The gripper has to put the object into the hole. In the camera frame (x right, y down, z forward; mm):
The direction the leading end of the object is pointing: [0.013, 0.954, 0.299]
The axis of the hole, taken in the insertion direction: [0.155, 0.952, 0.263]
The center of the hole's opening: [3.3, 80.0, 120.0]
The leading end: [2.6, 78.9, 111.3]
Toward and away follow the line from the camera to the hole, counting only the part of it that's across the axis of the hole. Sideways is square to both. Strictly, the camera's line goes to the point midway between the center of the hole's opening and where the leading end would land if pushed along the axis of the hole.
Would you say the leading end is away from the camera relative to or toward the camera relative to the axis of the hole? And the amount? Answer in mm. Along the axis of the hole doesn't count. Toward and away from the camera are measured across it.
toward, 8.0 mm
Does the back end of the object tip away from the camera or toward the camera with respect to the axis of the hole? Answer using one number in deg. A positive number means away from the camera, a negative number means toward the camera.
-3
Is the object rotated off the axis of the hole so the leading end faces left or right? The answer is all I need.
left
